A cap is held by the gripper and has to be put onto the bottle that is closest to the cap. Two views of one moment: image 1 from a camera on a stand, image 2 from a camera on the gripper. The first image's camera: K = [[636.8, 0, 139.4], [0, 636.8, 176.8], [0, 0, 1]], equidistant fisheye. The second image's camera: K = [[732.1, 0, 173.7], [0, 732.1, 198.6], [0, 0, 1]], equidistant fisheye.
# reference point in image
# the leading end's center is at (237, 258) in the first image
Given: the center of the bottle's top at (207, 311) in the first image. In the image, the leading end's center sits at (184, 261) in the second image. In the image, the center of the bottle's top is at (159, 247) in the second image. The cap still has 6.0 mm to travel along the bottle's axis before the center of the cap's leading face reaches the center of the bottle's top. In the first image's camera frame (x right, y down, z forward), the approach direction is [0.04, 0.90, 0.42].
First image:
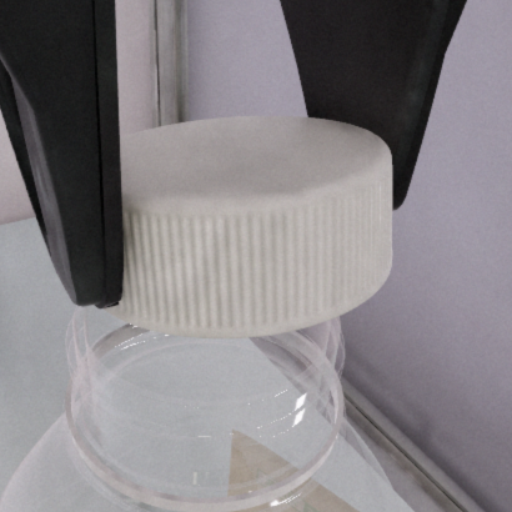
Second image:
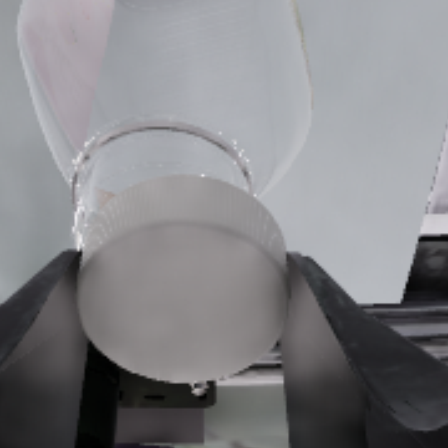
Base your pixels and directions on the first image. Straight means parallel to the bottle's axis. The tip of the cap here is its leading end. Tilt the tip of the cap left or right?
Left
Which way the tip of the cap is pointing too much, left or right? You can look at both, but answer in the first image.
It points too much to the right.
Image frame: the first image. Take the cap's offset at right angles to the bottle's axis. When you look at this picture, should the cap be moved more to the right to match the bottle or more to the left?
left
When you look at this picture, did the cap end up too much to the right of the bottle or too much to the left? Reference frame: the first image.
right
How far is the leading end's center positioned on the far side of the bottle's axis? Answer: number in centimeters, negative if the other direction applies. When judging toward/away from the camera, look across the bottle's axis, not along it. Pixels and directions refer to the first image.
0.5
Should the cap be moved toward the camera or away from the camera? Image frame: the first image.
toward the camera
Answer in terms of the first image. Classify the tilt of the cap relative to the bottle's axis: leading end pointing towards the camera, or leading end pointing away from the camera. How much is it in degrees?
Towards, 8 deg
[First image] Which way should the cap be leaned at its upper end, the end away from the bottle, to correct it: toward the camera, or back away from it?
Toward the camera
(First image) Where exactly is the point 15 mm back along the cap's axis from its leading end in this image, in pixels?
(230, 154)
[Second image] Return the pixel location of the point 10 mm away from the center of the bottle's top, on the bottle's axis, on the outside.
(157, 281)
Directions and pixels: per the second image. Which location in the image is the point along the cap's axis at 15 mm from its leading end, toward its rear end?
(182, 308)
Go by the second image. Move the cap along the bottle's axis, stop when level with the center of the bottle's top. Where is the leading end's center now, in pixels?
(185, 241)
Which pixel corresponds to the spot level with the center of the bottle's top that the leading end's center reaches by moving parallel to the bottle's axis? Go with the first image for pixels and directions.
(235, 293)
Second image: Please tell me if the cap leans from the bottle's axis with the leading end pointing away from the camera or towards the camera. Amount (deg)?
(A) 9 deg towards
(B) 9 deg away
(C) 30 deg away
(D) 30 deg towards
B
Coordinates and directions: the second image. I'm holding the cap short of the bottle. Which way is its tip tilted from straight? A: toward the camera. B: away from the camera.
B
